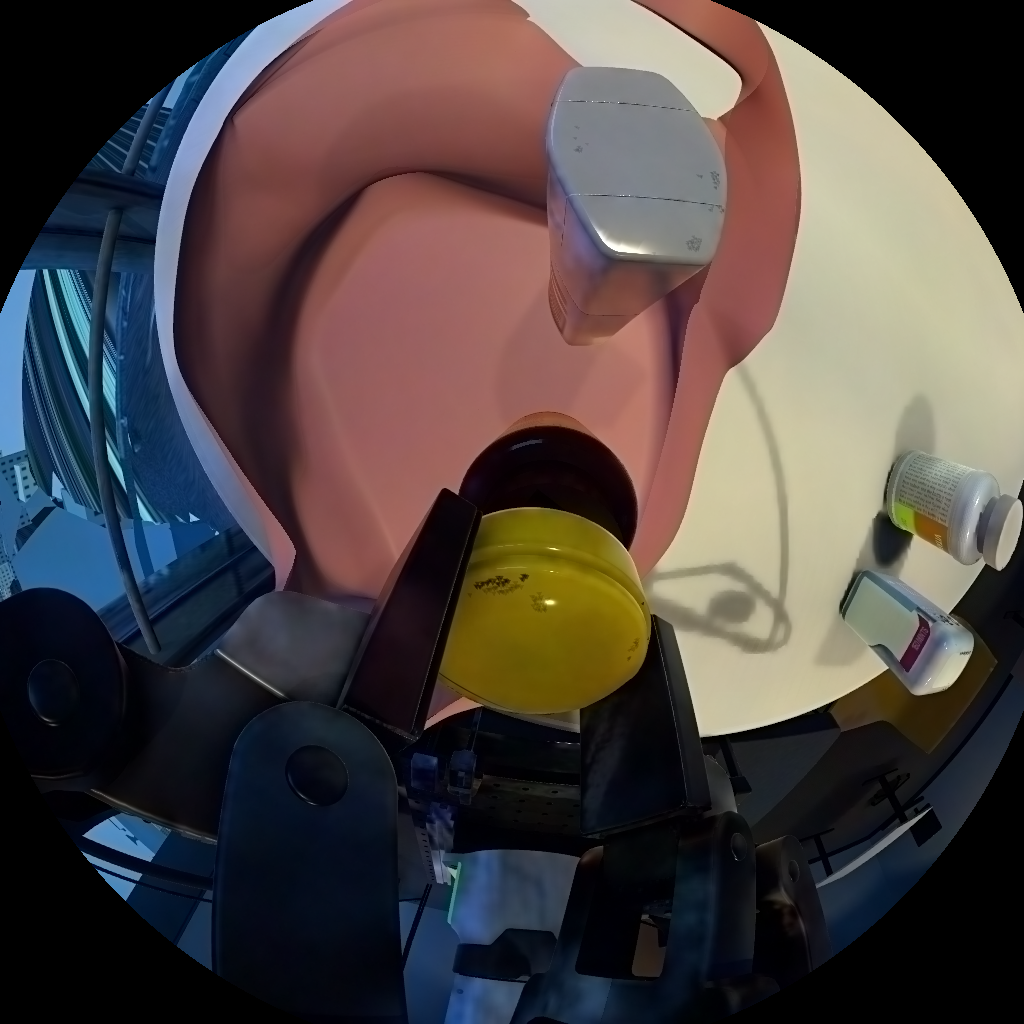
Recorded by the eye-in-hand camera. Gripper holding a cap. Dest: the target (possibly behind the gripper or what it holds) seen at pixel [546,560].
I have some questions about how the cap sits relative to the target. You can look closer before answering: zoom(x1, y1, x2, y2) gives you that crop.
zoom(380, 400, 690, 710)
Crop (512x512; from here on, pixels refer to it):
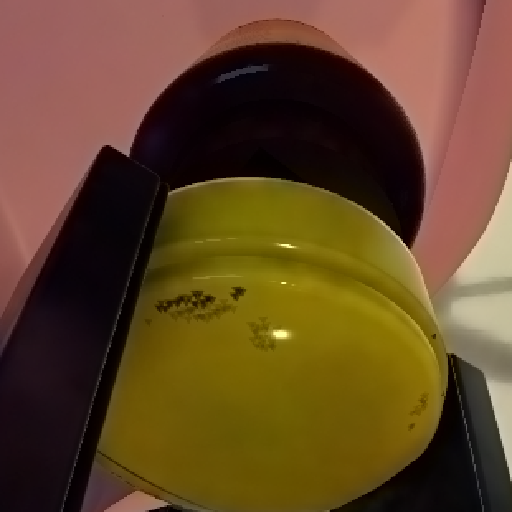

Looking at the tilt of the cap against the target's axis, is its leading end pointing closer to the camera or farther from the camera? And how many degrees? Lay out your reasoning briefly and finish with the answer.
If it were straight, the cap would be seen about 31° from end-on
It's seen about 44° from end-on
Its rear end leans 44 - 31 = 13° farther from the camera, so its leading end points closer to the camera
Final answer: Closer, 13°

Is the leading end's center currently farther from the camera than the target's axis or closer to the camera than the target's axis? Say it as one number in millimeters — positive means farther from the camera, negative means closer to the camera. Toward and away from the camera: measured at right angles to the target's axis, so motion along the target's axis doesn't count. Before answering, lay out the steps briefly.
Leading end at (254, 328), target at (274, 265)
Gap along the axis ≈ 6.2 mm
Pushed straight on, it lands at (256, 302)
Its miss has a component of 37.9 px farther from the camera
Scale that way ≈ 7.25 px/mm
Offset = 37.9 / 7.25 = 5.2 mm
Final answer: 5.2

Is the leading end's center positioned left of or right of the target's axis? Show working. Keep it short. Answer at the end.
Leading end at (254, 328), target at (274, 265)
Gap along the axis ≈ 6.2 mm
Pushed straight on, it lands at (256, 302)
Its miss has a component of 16.8 px left
Scale that way ≈ 8.16 px/mm
Offset = 16.8 / 8.16 = 2.1 mm
Final answer: Left

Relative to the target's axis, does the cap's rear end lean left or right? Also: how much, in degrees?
0°

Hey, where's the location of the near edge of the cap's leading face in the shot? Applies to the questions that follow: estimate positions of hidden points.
(259, 177)

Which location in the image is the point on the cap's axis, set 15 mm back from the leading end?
(245, 431)

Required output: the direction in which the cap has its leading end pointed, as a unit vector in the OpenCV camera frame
[0.10, -0.51, 0.86]

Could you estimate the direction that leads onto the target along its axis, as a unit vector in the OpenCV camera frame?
[0.09, -0.31, 0.95]
